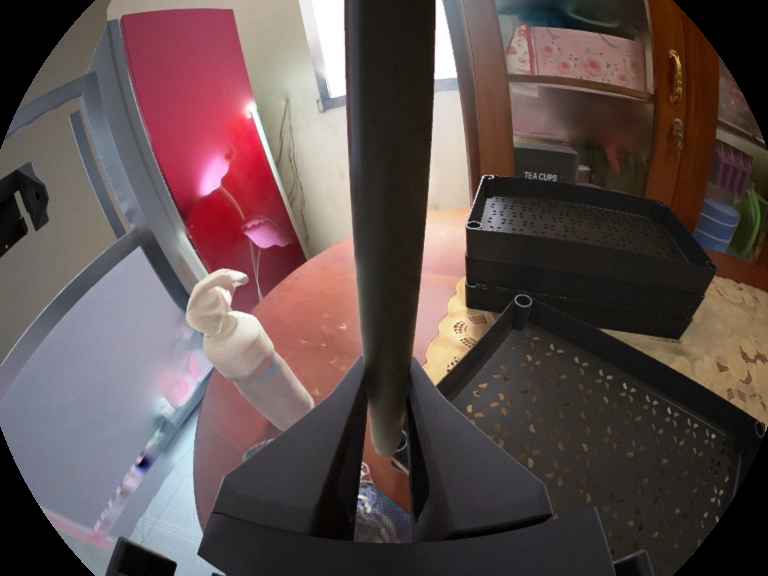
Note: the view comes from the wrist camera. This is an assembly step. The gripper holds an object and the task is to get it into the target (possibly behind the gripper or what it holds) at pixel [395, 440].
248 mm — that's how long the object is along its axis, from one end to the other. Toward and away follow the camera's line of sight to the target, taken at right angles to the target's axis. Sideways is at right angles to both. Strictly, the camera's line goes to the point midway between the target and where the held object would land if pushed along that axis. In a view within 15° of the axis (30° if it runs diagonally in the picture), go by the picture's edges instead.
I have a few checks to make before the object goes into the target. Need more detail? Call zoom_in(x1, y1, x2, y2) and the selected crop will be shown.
zoom_in(340, 400, 440, 500)
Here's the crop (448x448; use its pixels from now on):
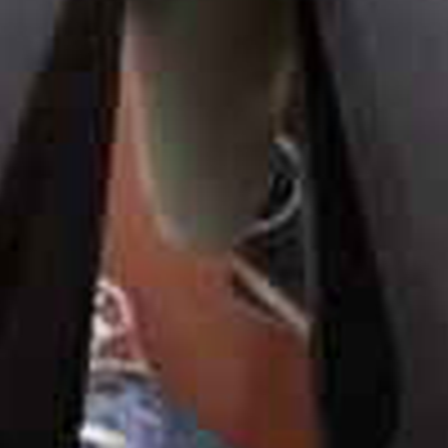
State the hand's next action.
Swing the object's rear end 9 deg left and 4 deg away from the camera, pivoting on its bottom. Move the object 7 mm right and 5 mm away from the camera. Then guide it straight in.
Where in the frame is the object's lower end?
(206, 214)
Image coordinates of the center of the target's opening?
(247, 180)
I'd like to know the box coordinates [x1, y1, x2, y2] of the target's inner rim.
[200, 137, 294, 223]
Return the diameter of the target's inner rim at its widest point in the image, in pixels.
96
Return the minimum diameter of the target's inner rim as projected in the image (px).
84
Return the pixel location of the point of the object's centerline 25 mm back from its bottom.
(207, 152)
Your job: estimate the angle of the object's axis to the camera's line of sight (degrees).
18
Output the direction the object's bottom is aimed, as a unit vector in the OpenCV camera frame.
[0.00, 0.77, 0.63]
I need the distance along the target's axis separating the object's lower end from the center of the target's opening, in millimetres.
7
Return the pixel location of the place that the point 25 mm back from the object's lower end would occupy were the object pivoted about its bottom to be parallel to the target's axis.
(174, 152)
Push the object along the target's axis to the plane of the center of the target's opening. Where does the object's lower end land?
(214, 229)
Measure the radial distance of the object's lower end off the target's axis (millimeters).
9
